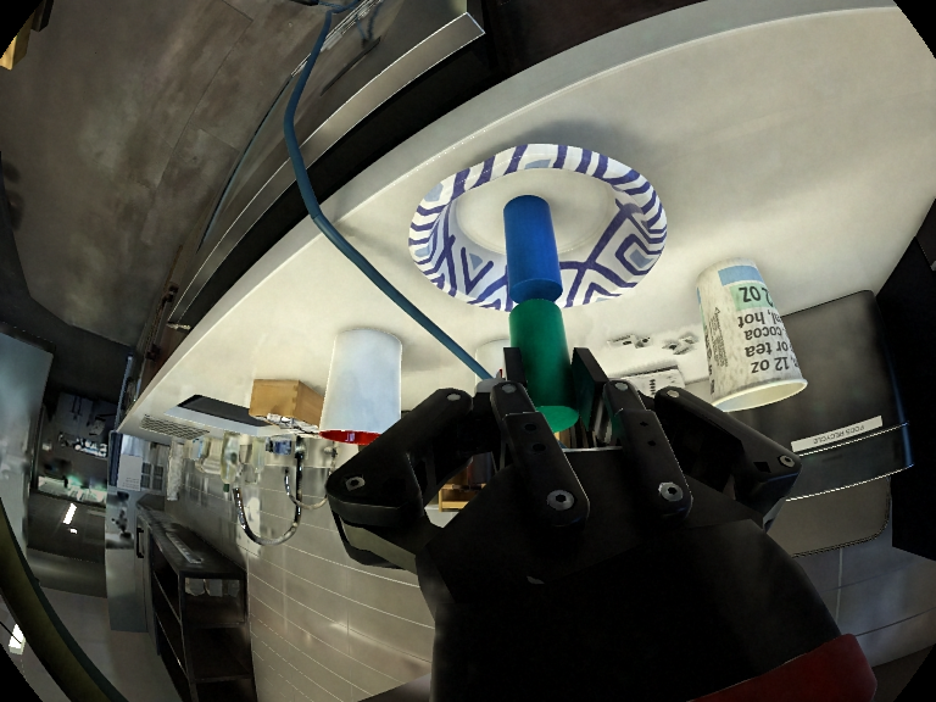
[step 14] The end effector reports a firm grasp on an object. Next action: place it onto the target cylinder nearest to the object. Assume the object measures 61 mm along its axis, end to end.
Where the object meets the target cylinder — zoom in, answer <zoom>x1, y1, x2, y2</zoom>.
<zoom>420, 260, 630, 470</zoom>
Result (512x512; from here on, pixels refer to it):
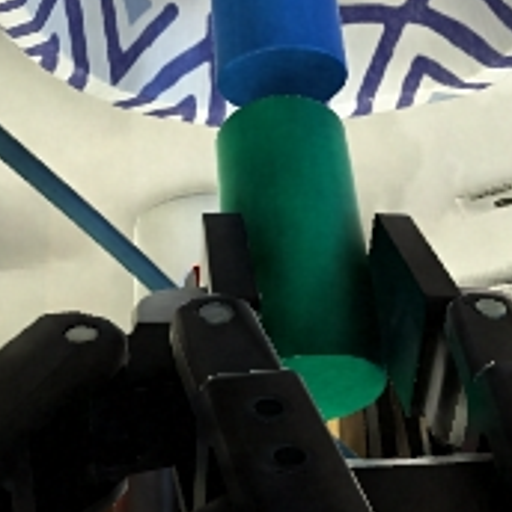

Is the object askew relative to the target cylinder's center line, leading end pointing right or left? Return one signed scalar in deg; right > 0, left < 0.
-2

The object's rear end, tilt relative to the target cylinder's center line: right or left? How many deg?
2° right
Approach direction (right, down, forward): [0.00, -0.93, 0.37]
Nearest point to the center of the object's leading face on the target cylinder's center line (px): (287, 134)
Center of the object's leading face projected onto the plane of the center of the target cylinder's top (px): (275, 88)
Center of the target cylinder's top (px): (282, 84)
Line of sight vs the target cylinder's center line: 60°
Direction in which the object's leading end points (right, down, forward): [0.02, -0.80, 0.60]
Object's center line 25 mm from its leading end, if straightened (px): (288, 247)
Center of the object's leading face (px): (280, 138)
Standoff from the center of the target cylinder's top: 13 mm
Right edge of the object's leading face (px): (345, 132)

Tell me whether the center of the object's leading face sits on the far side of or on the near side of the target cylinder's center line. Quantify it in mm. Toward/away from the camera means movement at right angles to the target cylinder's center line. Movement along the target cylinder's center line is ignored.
2 mm to the far side
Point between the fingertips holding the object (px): (299, 261)

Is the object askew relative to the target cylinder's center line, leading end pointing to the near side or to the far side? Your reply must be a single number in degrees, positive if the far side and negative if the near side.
15

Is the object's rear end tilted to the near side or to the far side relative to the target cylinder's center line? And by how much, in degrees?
15° to the near side
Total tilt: 15°
